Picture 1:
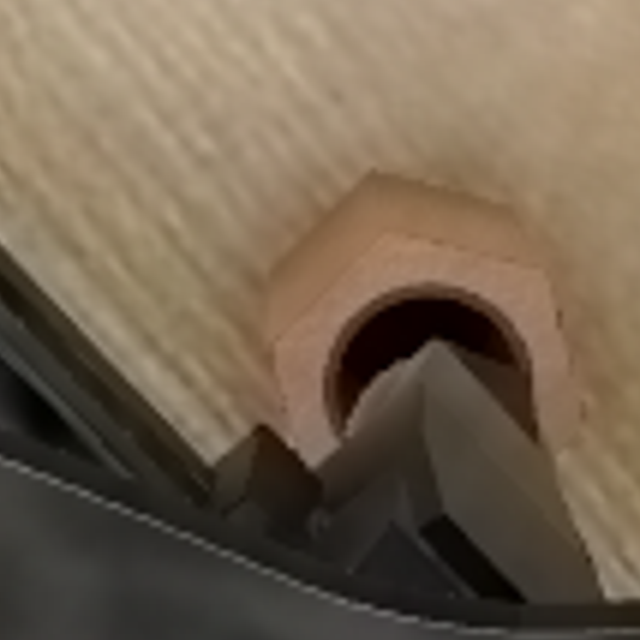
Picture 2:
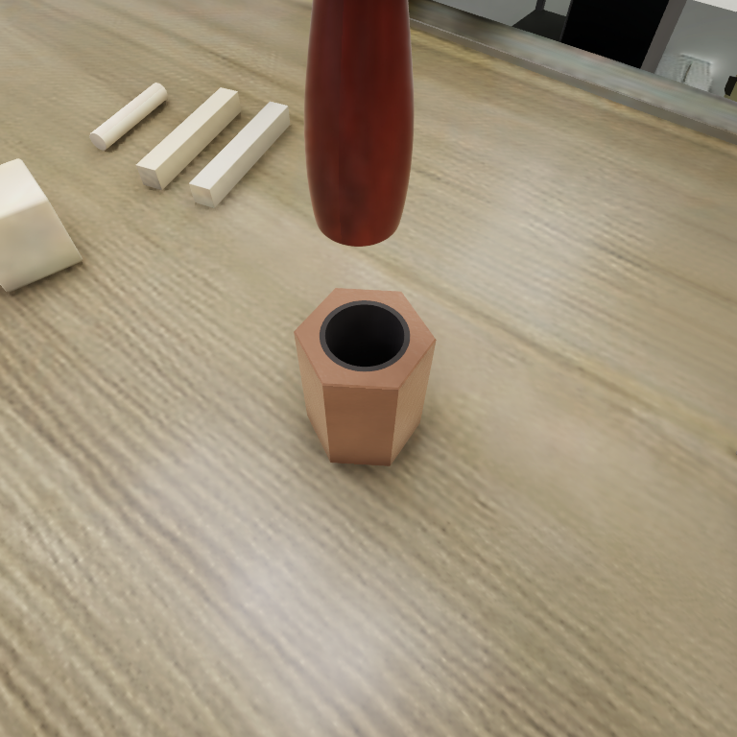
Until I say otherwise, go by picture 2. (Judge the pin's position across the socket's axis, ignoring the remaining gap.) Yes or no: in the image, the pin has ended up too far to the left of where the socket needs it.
Yes
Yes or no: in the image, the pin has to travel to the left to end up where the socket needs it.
No
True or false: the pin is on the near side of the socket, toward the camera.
False
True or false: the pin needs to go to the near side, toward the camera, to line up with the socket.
True
